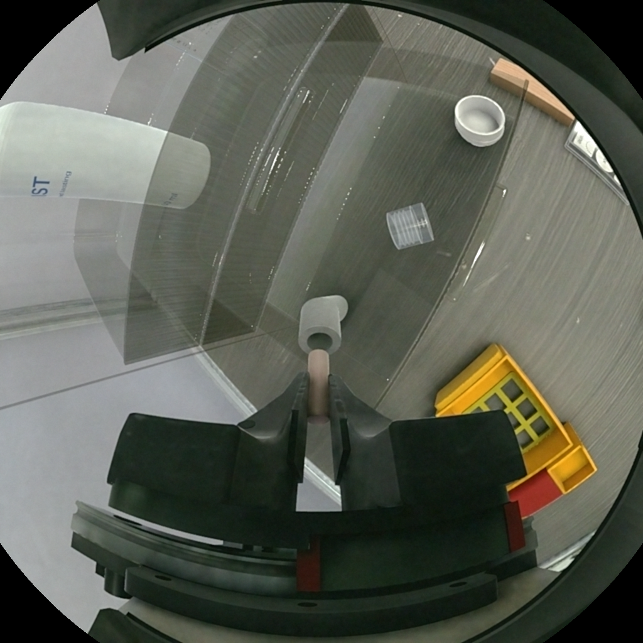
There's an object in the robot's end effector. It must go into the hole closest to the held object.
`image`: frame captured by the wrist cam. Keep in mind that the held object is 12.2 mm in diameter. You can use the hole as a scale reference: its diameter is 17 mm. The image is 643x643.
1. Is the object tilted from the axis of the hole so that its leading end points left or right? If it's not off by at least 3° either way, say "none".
none

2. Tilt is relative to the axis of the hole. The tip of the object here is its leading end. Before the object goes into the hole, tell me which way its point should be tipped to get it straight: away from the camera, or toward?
Away

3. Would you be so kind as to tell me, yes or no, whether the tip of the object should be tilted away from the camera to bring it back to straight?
Yes

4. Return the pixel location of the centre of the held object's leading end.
(318, 356)

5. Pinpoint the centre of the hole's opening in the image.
(319, 342)

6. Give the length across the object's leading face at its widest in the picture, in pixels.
20

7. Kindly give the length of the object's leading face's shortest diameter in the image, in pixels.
13

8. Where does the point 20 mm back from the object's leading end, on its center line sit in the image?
(318, 382)

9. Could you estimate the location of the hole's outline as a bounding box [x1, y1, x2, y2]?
[306, 332, 332, 351]

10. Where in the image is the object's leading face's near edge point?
(318, 349)

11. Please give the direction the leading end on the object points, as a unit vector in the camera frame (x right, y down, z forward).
[0.00, -0.67, 0.74]

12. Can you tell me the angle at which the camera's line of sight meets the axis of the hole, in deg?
44.0

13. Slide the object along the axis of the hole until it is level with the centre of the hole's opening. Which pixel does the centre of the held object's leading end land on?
(318, 341)

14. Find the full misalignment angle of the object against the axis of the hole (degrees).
2.5
